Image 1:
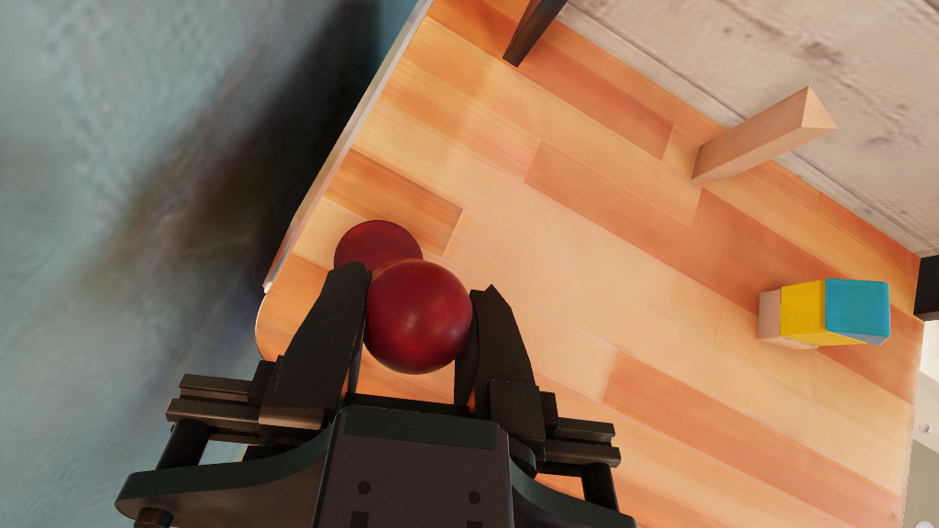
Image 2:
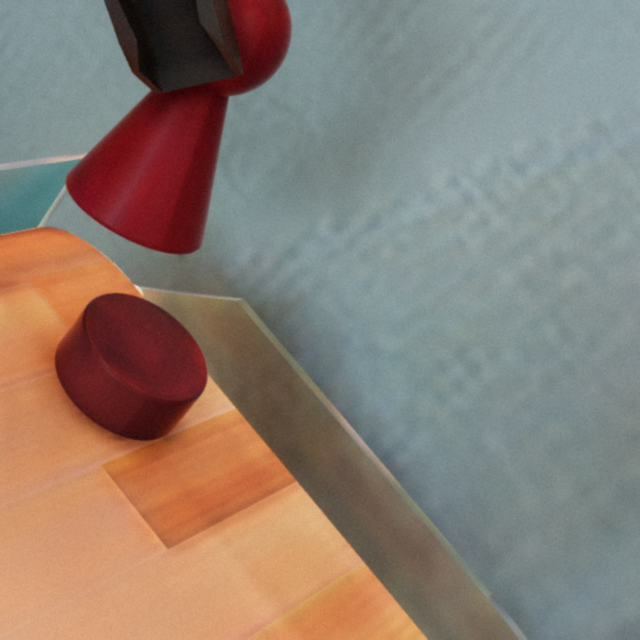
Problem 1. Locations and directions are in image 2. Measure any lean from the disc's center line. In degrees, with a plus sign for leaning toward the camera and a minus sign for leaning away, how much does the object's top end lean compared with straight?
-10°

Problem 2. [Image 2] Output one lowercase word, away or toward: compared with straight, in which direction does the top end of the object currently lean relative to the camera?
away

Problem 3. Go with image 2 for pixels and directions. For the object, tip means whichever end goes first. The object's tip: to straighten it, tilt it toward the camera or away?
Away, by 10°.

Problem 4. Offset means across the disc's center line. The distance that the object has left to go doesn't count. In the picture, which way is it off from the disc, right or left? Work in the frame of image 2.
left

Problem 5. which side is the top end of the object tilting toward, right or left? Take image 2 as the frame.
left

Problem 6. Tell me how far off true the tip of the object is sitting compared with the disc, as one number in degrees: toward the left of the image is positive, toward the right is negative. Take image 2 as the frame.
-9°
